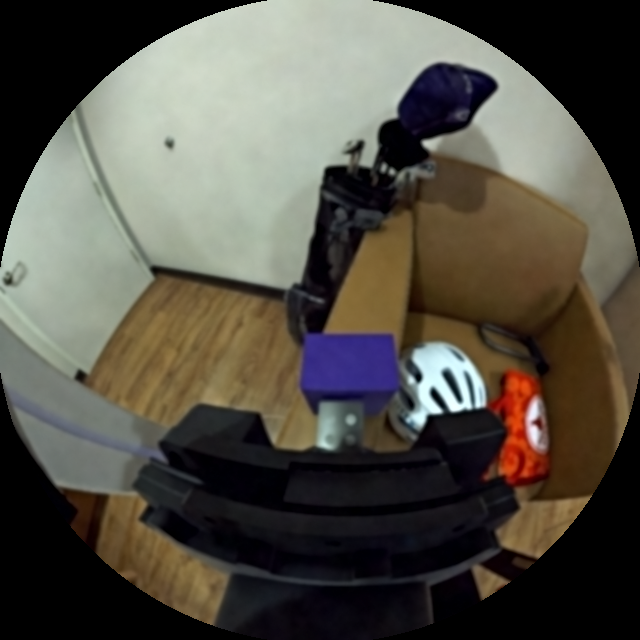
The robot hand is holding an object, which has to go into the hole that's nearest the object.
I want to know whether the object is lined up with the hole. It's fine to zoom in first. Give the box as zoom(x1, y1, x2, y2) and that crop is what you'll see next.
zoom(280, 360, 380, 460)
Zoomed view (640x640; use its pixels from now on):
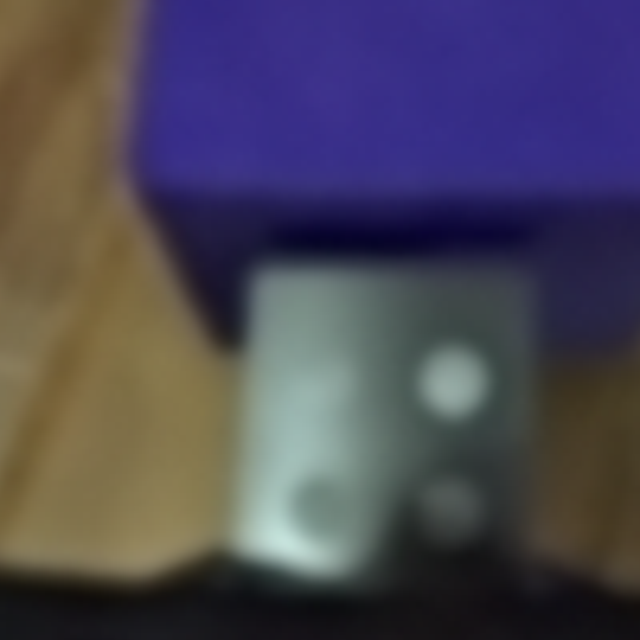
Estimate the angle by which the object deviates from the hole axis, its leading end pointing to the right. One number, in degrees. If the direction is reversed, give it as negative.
0.2
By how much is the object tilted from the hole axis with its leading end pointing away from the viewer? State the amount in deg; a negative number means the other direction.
0.3
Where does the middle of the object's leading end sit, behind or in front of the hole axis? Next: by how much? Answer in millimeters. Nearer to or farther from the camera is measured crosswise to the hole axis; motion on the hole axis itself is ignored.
Can't tell exactly from this view: somewhere between 10.0 mm in front and 2.0 mm behind. I'd look again from closer, or from another side.
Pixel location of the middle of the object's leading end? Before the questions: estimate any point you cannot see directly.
(393, 272)
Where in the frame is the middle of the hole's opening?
(401, 235)
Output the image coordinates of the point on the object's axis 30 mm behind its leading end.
(384, 524)
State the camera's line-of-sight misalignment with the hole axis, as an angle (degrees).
73.5°
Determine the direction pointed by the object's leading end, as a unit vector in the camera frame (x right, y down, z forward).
[0.06, -0.80, 0.59]
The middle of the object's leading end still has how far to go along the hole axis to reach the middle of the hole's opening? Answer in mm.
5.8 mm
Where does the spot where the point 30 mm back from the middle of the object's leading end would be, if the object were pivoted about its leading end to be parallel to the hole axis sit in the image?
(384, 524)
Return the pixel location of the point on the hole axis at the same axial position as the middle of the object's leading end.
(399, 280)
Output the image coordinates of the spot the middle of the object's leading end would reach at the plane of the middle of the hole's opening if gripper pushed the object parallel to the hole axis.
(394, 225)
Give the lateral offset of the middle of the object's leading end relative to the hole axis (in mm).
4.1 mm
